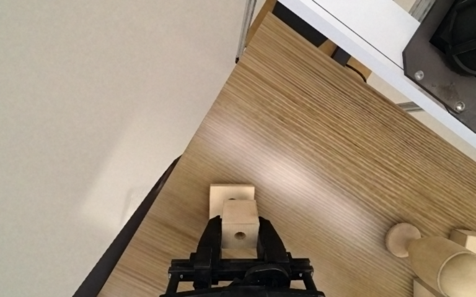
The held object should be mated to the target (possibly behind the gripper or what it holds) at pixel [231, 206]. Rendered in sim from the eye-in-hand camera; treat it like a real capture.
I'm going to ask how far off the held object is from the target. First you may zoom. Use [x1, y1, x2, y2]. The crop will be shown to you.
[160, 150, 270, 260]
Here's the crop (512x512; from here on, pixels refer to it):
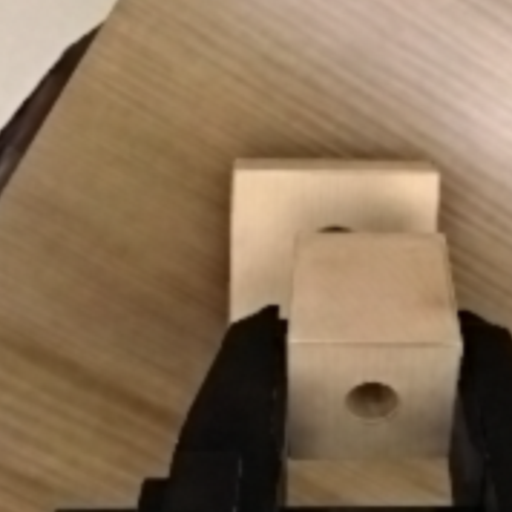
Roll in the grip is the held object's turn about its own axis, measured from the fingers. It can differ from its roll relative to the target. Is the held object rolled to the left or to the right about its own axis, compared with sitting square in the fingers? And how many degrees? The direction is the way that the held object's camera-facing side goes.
0 deg
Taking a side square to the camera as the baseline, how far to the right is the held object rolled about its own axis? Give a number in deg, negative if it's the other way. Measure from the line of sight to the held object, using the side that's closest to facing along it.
4
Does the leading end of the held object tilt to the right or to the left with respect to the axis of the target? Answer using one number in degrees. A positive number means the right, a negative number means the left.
5
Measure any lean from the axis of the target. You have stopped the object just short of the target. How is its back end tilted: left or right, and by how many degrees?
Left, 5°
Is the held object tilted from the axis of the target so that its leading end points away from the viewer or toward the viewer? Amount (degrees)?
toward, 18 deg
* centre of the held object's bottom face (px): [367, 286]
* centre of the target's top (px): [334, 265]
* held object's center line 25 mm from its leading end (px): [371, 383]
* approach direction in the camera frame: [-0.08, -0.10, 0.99]
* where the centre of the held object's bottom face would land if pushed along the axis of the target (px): [363, 264]
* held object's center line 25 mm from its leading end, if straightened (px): [378, 345]
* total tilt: 19 deg
